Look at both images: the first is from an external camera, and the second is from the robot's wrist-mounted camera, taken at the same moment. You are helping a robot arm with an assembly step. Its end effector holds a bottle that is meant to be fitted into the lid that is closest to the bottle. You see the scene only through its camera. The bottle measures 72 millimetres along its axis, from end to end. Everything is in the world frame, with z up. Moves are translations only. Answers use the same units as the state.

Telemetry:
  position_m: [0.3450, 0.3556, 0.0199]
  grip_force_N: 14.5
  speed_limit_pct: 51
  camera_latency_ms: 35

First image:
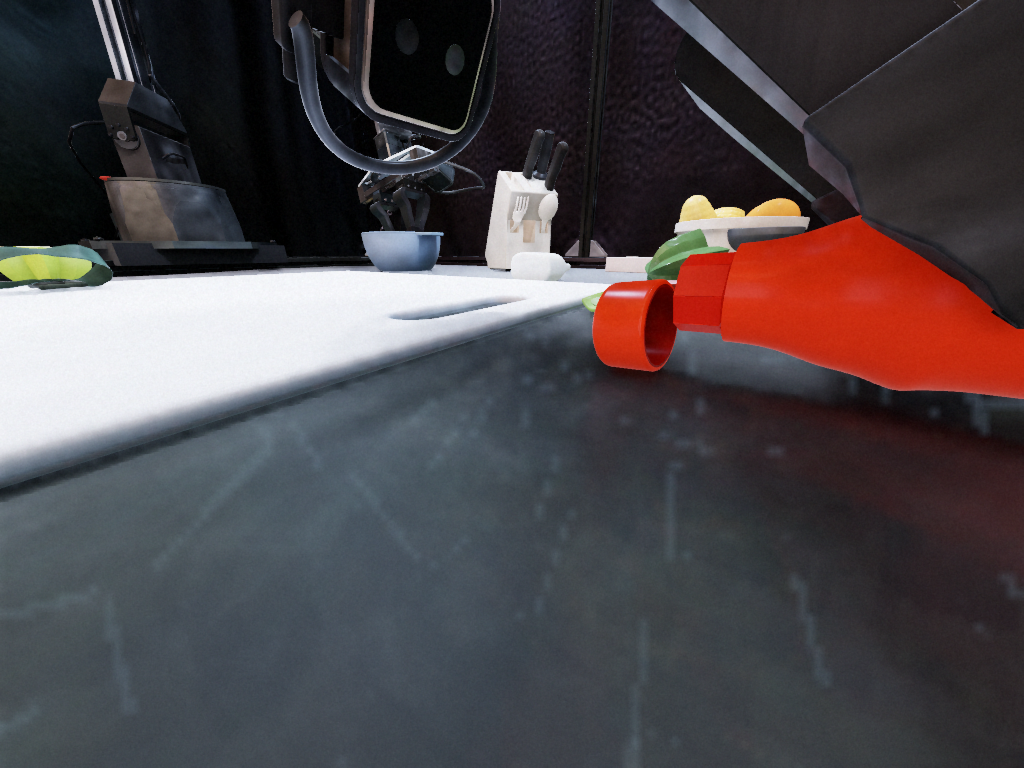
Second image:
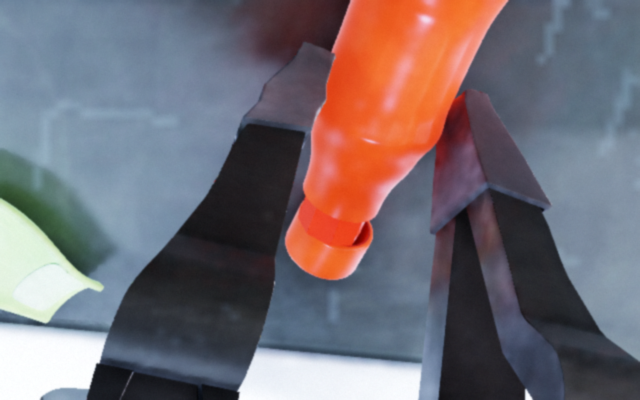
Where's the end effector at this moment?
[0.3450, 0.3556, 0.0199]

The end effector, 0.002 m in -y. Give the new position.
[0.3450, 0.3536, 0.0199]
